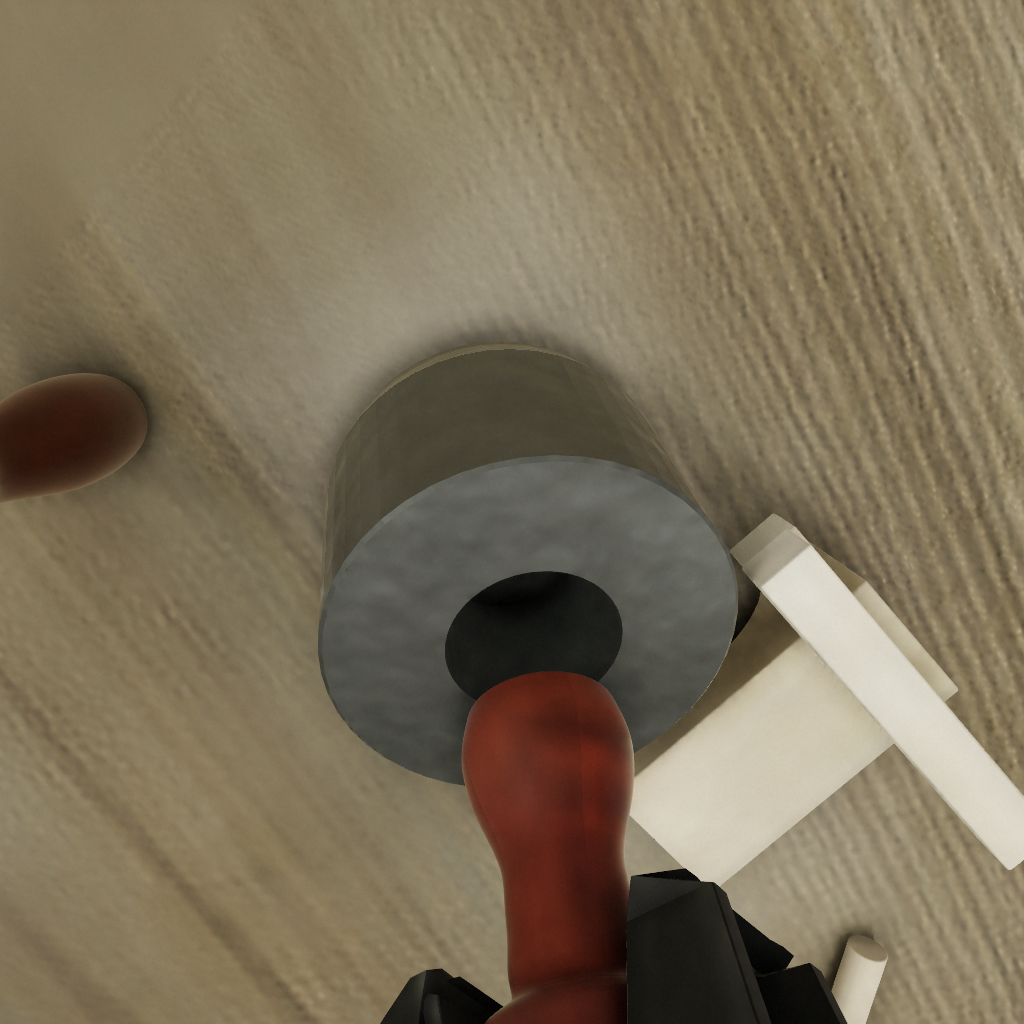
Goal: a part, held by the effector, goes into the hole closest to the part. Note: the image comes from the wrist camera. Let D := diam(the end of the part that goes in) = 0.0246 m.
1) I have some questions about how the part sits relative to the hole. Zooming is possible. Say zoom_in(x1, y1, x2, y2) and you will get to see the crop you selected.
zoom_in(270, 414, 880, 1024)
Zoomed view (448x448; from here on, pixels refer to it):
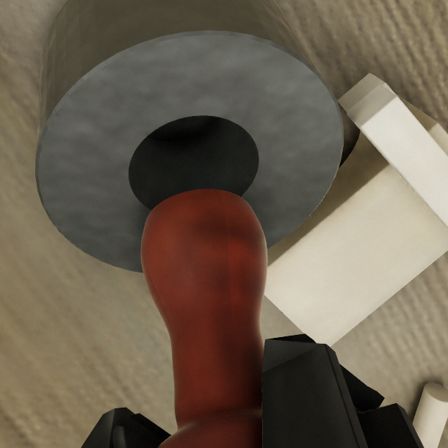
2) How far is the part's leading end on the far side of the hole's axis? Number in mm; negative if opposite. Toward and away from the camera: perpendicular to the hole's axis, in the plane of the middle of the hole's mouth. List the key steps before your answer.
Leading end at (199, 222), hole at (194, 169)
Gap along the axis ≈ 5.7 mm
Pushed straight in, it lands at (194, 202)
Its miss has a component of 32.2 px further from the camera
Scale that way ≈ 3.57 px/mm
Offset = 32.2 / 3.57 = 9.0 mm
=> 9.0
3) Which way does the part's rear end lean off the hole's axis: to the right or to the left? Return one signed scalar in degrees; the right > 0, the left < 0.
-5
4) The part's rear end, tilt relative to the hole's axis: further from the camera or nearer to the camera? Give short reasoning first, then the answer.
If it were straight, the part would be seen about 46° from end-on
It's seen about 55° from end-on
Its rear end leans 55 - 46 = 9° further from the camera, so its leading end points nearer to the camera
=> further
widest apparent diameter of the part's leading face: 112 px
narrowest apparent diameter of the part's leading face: 67 px
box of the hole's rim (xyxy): [128, 115, 258, 217]
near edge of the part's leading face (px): (189, 188)
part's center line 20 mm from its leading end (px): (212, 313)
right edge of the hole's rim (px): (258, 152)
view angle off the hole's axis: 42 degrees
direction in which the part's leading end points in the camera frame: [-0.10, -0.66, 0.75]
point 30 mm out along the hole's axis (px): (225, 287)
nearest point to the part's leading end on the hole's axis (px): (199, 188)
